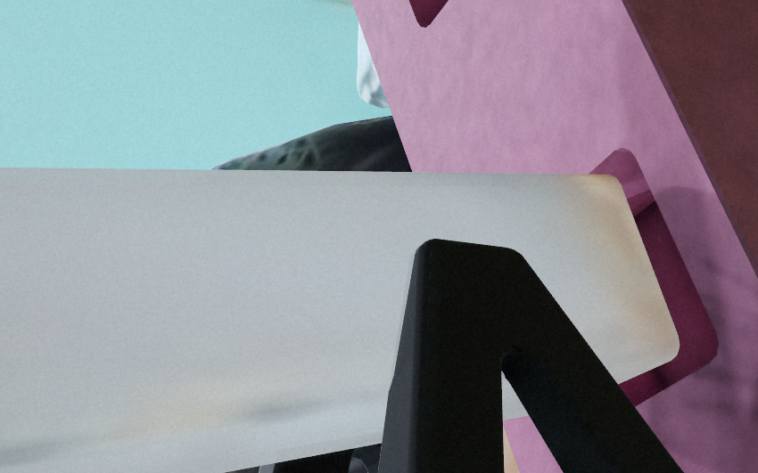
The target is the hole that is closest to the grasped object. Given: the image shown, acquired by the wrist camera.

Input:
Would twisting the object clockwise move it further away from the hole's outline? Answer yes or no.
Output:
Yes
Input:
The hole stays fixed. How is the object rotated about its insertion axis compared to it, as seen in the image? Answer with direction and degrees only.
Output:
clockwise 5 degrees
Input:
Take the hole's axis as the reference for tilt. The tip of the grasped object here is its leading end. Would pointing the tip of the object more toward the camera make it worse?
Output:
No
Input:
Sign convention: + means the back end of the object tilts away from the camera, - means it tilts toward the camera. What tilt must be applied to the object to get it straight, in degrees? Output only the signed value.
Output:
+5
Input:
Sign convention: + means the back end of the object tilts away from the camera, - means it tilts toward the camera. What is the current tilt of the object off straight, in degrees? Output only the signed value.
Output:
-5
